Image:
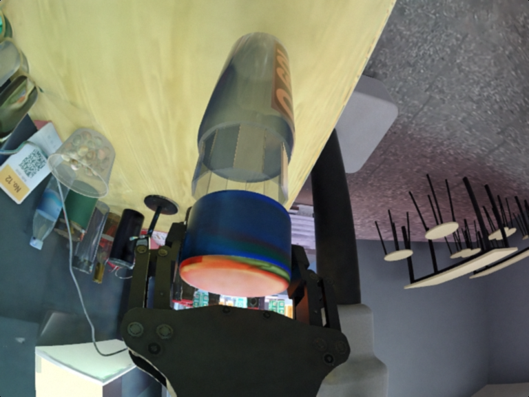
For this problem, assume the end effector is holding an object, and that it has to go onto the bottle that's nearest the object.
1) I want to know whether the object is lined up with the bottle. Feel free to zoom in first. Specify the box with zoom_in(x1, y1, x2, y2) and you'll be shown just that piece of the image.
zoom_in(130, 100, 310, 280)
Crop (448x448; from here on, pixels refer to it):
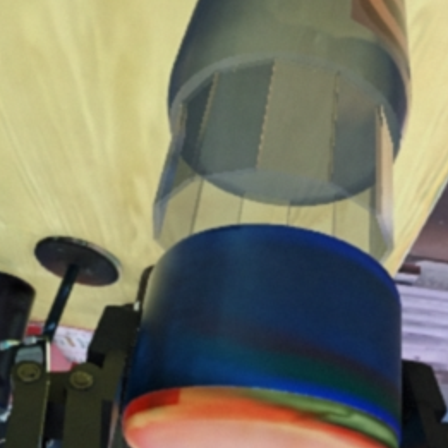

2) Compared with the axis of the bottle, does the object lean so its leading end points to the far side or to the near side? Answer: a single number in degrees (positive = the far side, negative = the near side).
+7.1

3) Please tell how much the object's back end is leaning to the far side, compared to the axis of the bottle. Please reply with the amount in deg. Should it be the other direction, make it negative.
-7.1

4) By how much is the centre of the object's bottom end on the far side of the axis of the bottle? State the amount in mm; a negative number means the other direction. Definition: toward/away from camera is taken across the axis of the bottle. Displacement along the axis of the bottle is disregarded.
+16.2

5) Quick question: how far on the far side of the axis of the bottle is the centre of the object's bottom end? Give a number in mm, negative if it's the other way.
+16.2

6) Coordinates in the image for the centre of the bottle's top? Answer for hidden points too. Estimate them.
(270, 244)

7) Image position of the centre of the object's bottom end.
(274, 303)

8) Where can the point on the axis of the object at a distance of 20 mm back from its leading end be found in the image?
(266, 376)

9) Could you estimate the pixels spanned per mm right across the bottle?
4.3

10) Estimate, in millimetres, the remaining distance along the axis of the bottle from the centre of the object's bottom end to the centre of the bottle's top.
7.3 mm

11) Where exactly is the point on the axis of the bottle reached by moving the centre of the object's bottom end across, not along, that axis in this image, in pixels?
(267, 272)

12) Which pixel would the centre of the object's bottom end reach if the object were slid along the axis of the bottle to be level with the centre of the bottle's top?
(276, 277)

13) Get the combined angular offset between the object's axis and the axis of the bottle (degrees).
7.1
